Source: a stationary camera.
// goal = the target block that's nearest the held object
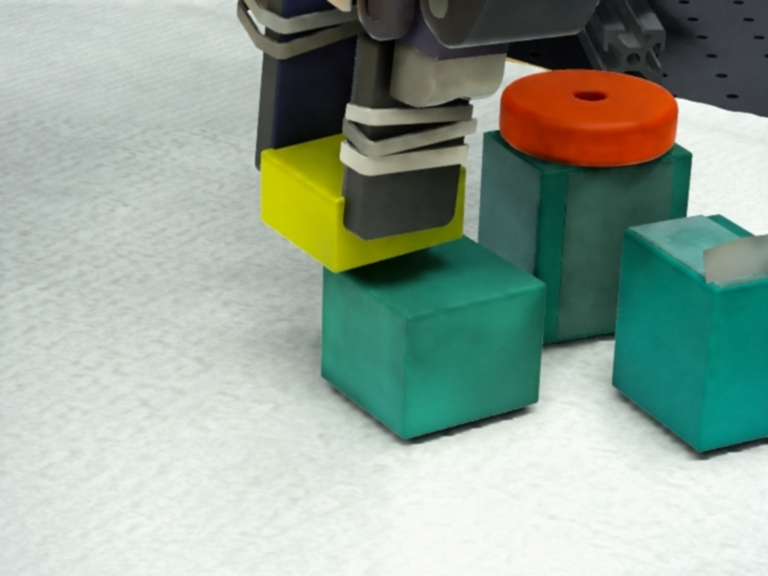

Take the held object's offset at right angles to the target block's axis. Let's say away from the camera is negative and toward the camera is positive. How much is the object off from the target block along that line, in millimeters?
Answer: -4.5 mm
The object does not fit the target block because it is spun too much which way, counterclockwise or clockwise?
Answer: counterclockwise
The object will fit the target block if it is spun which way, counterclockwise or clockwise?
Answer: clockwise
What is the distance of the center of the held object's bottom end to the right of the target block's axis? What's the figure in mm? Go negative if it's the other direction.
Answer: -14.1
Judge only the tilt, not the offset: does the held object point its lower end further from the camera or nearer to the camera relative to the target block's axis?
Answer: further
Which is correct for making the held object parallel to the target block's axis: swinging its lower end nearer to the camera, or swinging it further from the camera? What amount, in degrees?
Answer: nearer, 3 degrees
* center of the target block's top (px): x=433, y=270
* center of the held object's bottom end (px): x=361, y=230
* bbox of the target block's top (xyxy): [320, 228, 549, 316]
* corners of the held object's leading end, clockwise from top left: x=258, y=221, x=386, y=188, x=464, y=238, x=333, y=275
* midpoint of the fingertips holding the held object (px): x=352, y=197
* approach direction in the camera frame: [-0.03, 0.91, 0.40]
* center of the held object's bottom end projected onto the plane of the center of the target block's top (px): x=360, y=258
